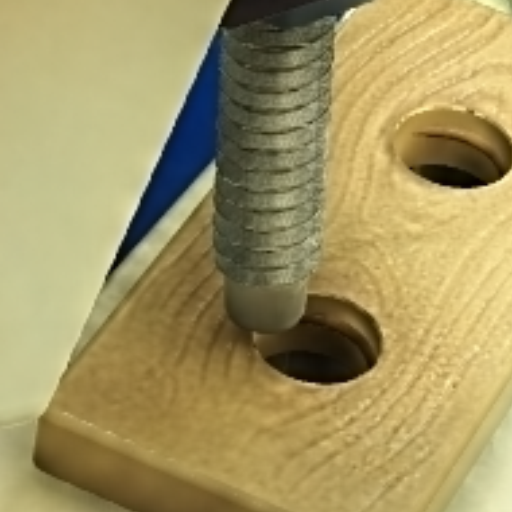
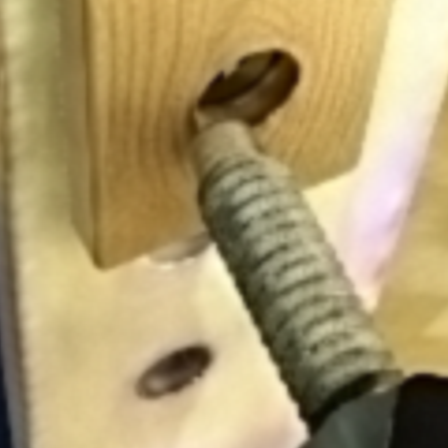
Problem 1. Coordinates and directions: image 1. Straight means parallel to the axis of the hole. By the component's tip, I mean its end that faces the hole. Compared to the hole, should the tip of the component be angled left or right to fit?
Left.
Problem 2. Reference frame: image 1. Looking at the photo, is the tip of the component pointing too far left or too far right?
It's pointing too far right.
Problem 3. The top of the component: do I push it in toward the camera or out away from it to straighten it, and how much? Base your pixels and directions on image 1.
In toward the camera, 5 degrees
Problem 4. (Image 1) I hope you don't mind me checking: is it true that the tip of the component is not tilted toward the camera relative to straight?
No
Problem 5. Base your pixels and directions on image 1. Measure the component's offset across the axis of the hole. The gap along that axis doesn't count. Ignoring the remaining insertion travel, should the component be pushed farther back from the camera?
Yes.
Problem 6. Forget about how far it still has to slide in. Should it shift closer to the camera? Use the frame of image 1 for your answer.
No
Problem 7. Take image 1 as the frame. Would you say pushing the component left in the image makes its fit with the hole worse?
Yes
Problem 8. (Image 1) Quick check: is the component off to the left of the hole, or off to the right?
It's off to the left.
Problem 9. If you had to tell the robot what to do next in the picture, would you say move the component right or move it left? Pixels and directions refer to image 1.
I'd say move it right.
